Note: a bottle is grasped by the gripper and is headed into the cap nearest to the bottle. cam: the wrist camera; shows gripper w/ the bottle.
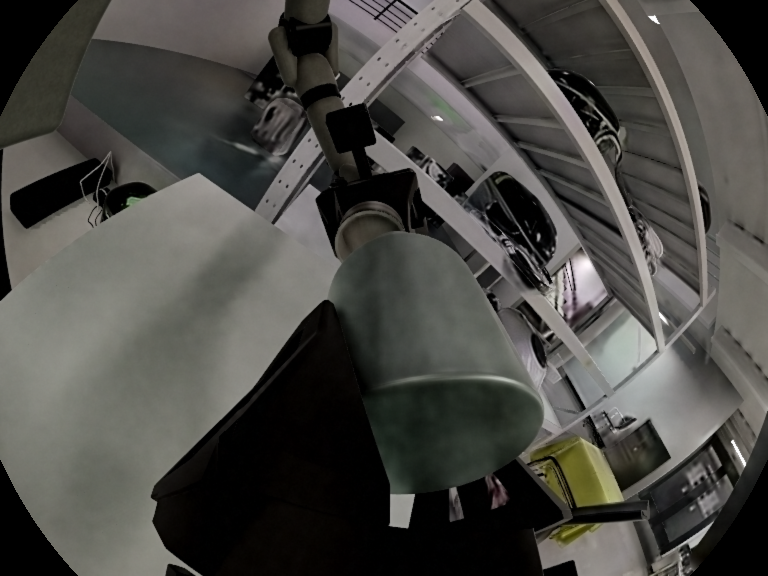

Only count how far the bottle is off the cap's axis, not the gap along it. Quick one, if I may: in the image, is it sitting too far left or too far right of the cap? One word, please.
right
